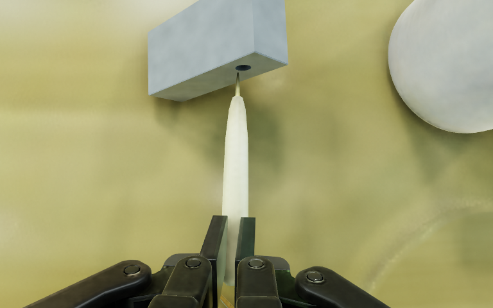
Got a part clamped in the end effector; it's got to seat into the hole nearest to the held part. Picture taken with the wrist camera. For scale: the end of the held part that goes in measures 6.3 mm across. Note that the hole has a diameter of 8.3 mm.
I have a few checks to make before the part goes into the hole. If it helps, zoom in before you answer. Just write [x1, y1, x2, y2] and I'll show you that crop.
[190, 30, 290, 130]
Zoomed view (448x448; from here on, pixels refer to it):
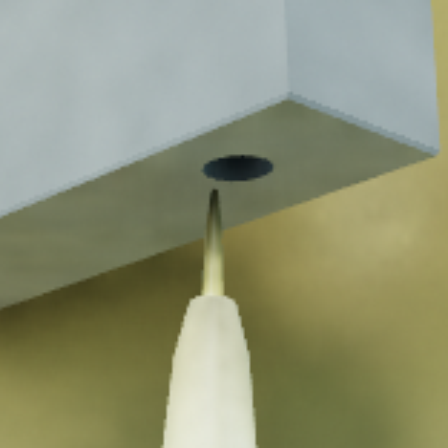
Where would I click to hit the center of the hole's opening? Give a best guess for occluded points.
(237, 168)
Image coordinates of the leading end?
(214, 190)
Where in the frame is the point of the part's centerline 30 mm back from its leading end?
(209, 431)
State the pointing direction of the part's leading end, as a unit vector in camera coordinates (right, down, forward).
[0.01, -0.96, 0.30]
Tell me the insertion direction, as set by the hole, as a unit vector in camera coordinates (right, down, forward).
[-0.04, -0.99, 0.12]
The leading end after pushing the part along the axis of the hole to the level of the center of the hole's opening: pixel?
(214, 180)
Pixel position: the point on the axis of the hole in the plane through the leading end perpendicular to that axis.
(238, 179)
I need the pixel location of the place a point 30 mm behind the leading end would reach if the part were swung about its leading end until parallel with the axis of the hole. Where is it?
(225, 444)
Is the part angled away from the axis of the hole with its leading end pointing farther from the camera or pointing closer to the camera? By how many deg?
Farther, 10°
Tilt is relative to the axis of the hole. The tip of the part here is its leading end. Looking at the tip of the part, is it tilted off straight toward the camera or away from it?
Away
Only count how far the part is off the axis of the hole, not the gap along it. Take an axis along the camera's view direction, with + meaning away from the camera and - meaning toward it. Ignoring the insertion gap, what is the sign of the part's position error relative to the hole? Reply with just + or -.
+
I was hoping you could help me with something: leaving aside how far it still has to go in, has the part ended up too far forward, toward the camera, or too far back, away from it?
back
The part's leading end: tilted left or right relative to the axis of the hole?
Right
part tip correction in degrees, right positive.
-3
